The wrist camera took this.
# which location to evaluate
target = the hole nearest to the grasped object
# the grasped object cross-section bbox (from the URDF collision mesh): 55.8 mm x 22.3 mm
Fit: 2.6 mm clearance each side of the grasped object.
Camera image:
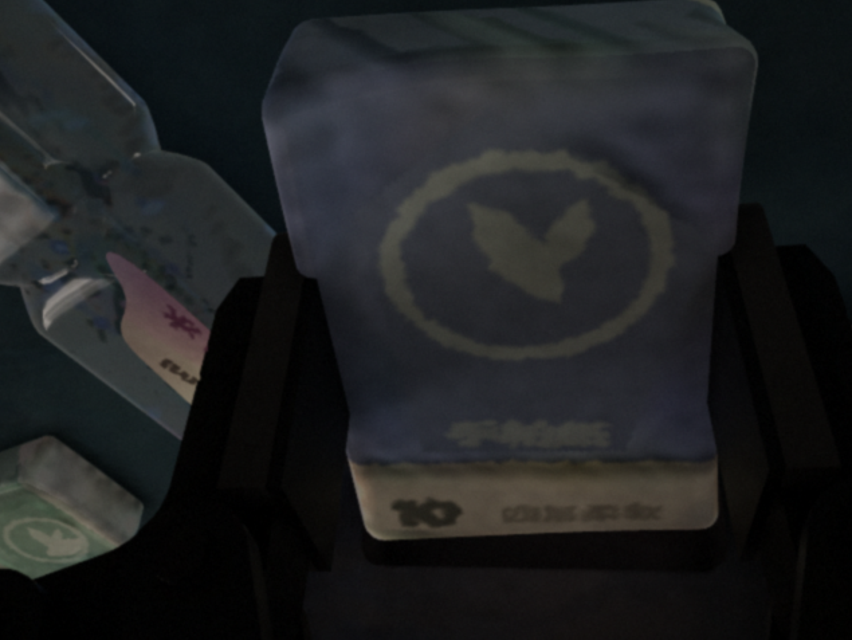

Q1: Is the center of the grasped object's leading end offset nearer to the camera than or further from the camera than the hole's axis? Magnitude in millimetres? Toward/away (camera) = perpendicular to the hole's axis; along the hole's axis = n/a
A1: 3.2 mm nearer

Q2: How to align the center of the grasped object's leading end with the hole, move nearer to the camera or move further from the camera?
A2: Further

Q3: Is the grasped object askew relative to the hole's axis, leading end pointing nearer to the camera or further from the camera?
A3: Nearer

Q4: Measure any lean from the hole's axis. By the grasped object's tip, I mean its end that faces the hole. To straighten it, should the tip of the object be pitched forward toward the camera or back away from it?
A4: The tip should be pitched back away from the camera.

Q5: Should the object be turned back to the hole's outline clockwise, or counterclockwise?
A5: clockwise

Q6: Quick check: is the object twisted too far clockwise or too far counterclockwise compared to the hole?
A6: counterclockwise

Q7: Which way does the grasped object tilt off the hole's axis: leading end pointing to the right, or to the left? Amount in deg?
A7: 1° left

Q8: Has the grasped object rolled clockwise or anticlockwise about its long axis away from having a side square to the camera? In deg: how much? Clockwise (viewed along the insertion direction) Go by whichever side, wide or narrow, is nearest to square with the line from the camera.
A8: 3° clockwise
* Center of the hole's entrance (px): (535, 494)
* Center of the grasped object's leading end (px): (533, 487)
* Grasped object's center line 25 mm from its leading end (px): (523, 369)
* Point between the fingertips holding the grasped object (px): (517, 288)
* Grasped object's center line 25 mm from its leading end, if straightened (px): (522, 383)
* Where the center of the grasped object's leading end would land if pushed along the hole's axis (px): (535, 511)
